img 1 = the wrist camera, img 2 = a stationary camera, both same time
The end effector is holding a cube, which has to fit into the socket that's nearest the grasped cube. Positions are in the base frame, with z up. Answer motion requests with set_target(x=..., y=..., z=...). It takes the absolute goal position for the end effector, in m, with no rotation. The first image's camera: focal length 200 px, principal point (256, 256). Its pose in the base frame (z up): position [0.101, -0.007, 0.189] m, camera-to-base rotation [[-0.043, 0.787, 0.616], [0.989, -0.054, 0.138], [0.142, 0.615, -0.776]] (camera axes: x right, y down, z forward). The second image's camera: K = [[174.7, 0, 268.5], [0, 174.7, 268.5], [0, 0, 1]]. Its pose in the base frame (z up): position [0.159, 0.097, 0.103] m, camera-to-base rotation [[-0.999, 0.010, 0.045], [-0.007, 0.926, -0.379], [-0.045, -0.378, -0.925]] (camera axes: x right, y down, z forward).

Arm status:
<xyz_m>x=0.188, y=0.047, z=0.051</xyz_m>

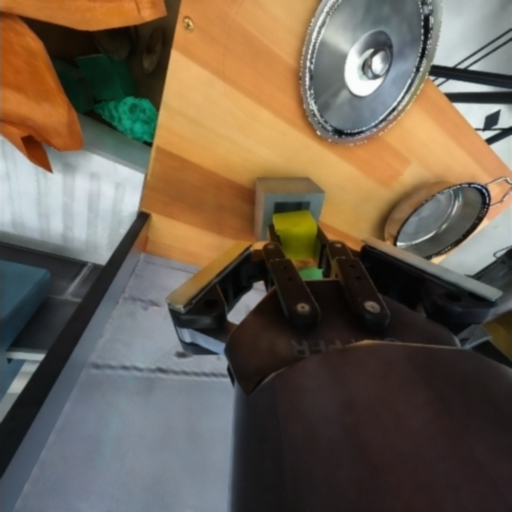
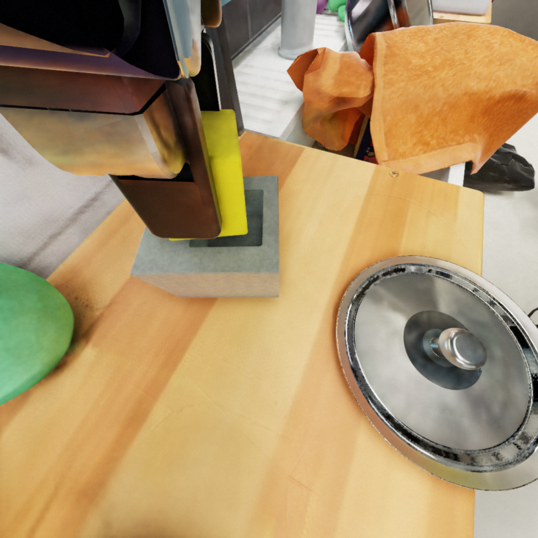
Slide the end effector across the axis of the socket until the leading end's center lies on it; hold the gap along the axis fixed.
set_target(x=0.181, y=0.046, z=0.051)
